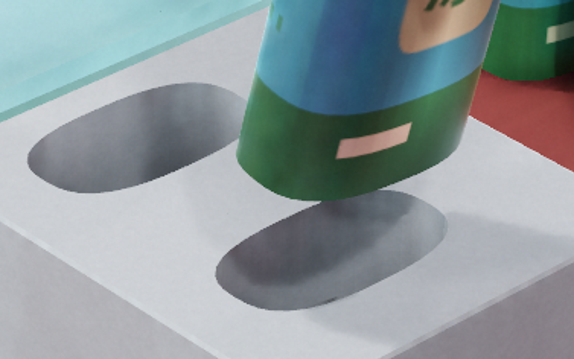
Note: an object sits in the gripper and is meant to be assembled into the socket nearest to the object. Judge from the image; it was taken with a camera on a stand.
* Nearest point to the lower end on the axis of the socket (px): (337, 136)
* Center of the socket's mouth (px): (333, 248)
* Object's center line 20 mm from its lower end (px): (379, 31)
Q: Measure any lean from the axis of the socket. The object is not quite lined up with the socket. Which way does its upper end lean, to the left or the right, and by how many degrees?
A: To the right, 10°
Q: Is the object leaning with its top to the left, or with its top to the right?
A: Top to the right
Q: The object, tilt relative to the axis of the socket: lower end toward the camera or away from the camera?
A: Away
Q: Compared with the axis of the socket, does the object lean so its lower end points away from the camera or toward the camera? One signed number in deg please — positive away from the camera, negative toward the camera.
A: 3
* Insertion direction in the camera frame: [-0.05, 0.82, 0.57]
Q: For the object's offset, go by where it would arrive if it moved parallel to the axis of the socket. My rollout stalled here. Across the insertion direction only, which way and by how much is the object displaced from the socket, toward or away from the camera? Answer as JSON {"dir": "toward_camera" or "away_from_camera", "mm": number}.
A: {"dir": "toward_camera", "mm": 1.9}
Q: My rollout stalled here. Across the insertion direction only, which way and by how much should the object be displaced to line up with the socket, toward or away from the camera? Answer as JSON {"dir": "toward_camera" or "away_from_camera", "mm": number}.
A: {"dir": "away_from_camera", "mm": 1.9}
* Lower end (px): (350, 143)
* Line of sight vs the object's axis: 56 deg
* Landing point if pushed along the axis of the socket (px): (346, 256)
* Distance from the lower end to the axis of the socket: 2.7 mm
